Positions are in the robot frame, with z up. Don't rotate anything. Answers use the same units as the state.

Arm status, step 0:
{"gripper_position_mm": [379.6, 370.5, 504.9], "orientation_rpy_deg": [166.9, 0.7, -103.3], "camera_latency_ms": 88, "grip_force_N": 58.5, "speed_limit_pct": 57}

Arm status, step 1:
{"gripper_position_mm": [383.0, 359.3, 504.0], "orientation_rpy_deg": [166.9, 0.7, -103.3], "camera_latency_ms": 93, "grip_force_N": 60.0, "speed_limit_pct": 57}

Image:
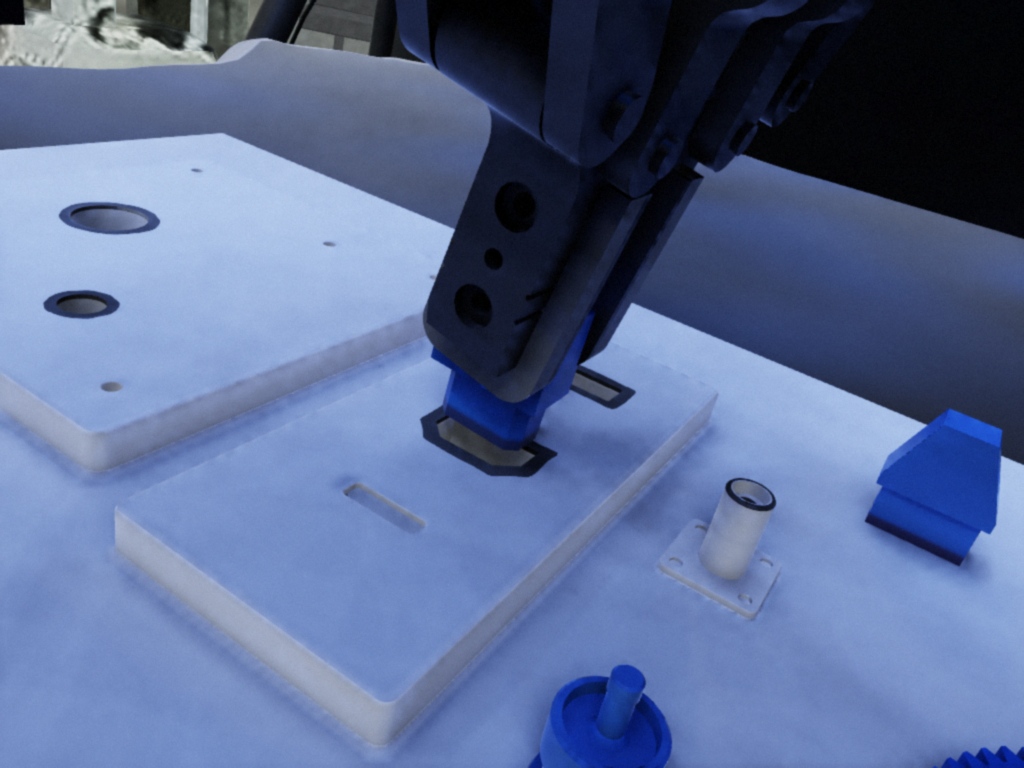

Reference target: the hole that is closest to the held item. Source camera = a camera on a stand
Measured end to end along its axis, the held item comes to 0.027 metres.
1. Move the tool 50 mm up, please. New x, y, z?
[383.0, 359.3, 554.0]
